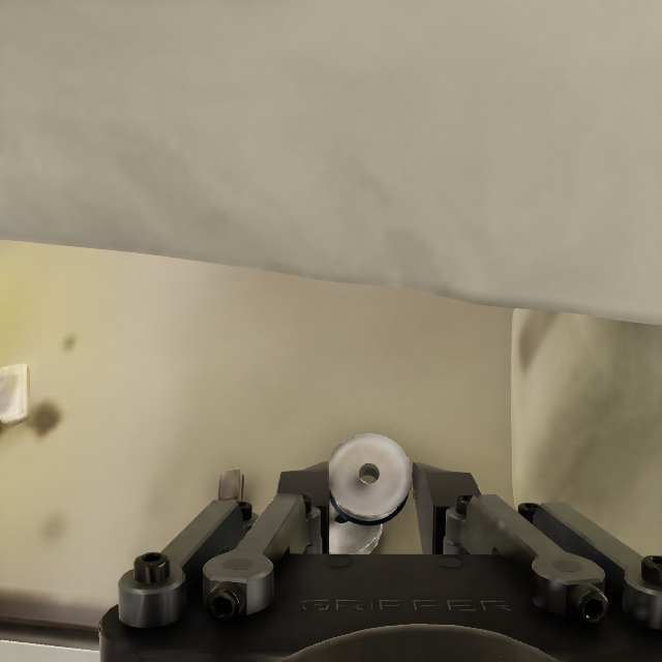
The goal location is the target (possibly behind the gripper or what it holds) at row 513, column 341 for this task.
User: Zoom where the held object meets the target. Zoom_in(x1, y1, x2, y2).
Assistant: zoom_in(250, 370, 520, 640)
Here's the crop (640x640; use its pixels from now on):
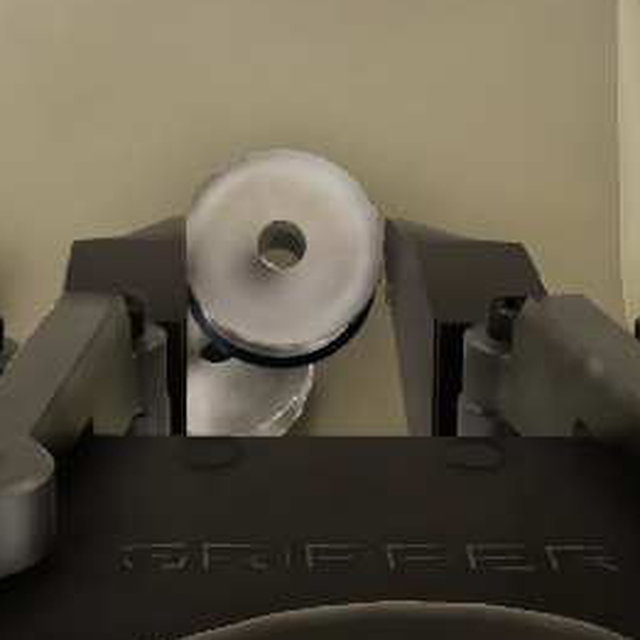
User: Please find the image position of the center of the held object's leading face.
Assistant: (278, 272)
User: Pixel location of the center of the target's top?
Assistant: (216, 339)
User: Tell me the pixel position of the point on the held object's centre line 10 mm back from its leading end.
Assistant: (281, 246)
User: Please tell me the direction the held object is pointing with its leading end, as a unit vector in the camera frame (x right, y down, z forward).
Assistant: [0.00, 0.50, 0.86]
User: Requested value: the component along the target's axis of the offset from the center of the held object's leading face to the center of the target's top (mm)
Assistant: 6 mm
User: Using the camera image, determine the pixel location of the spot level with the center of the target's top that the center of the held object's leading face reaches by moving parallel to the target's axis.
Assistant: (278, 288)
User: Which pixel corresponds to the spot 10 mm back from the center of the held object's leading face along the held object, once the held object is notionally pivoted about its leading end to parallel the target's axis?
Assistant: (277, 244)
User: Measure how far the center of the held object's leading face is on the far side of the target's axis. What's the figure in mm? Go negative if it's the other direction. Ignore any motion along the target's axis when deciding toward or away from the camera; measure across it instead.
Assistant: 6
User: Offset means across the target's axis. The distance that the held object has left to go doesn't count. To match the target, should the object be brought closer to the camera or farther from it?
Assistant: Closer
